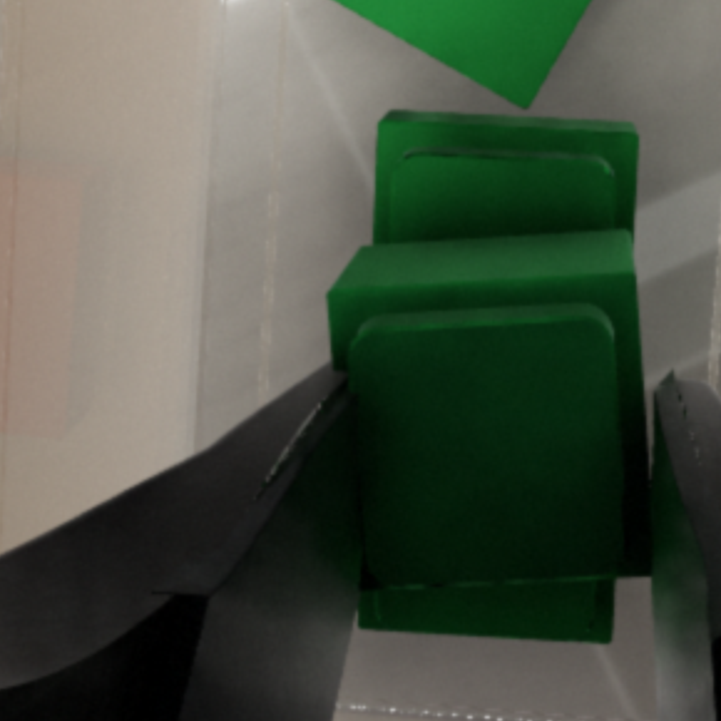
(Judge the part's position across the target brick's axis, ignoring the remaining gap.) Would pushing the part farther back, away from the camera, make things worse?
No
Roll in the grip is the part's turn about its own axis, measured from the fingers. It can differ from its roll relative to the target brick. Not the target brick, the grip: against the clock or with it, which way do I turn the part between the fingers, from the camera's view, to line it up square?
with
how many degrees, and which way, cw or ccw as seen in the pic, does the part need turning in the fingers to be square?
6° cw
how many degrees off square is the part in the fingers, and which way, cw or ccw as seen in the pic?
6° ccw
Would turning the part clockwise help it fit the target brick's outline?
Yes.
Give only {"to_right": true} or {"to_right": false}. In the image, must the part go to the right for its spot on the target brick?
{"to_right": false}
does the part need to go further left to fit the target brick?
yes
